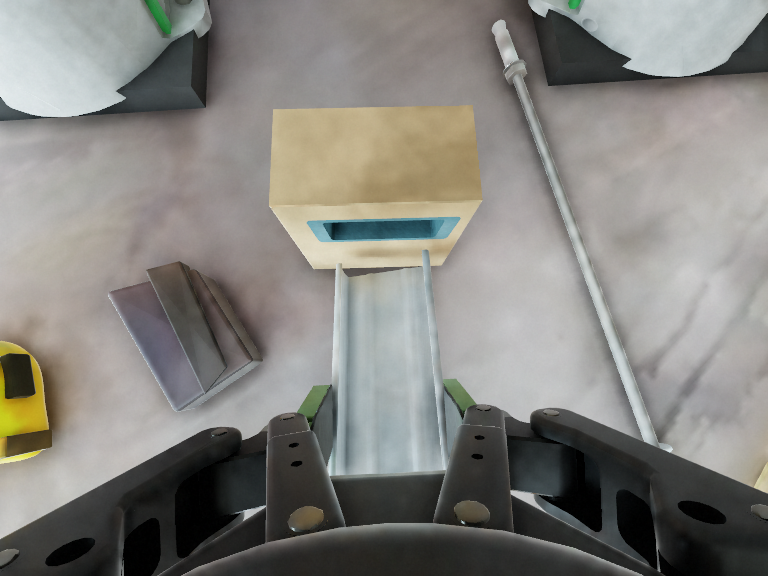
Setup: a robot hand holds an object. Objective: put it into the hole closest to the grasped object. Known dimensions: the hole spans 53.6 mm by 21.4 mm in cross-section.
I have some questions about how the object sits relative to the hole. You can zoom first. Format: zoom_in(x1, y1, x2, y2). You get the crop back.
zoom_in(160, 160, 570, 570)
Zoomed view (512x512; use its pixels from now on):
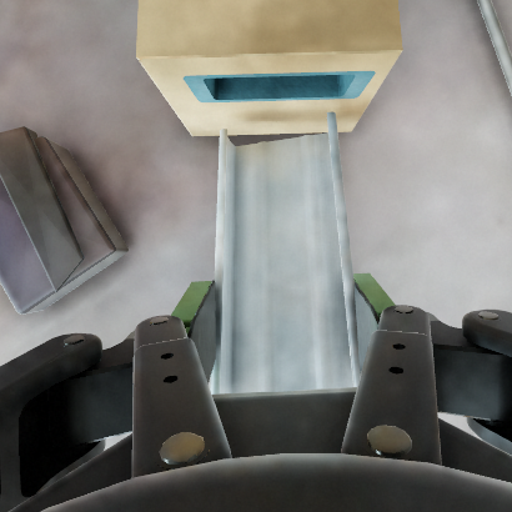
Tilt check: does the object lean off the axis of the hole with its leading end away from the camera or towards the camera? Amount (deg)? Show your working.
If it were straight, the object would be seen about 73° from end-on
It's seen about 59° from end-on
Its back end leans 73 - 59 = 14° towards the camera, so its leading end points away from the camera
=> Away, 14 deg
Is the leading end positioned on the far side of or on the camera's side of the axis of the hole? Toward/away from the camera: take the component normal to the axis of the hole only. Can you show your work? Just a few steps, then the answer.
Leading end at (280, 130), hole at (279, 88)
Gap along the axis ≈ 9.3 mm
Pushed straight in, it lands at (279, 109)
Its miss has a component of 21.5 px away from the camera
Scale that way ≈ 0.89 px/mm
Offset = 21.5 / 0.89 = 24.2 mm
=> Far side
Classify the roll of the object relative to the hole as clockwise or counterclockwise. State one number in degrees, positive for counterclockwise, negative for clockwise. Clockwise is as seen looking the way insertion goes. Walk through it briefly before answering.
Across its leading end, its midline runs from (225, 139) to (337, 121)
Matched to the hole, that would run from (222, 132) to (337, 129)
So it's rolled about 14° counterclockwise
=> 14
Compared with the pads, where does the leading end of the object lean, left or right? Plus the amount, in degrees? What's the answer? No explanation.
Right, 1 deg
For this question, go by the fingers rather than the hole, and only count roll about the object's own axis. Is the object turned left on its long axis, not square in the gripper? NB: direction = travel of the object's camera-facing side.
Yes
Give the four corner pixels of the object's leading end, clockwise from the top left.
(218, 129), (335, 111), (339, 131), (232, 147)
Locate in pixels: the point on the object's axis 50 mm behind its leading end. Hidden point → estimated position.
(284, 246)
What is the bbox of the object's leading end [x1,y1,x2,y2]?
[218, 111, 339, 147]
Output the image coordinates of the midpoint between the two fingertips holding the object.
(282, 306)
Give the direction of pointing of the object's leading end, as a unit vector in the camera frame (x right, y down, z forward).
[-0.03, -0.89, 0.45]
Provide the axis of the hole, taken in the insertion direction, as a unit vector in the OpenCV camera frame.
[-0.03, -0.98, 0.22]
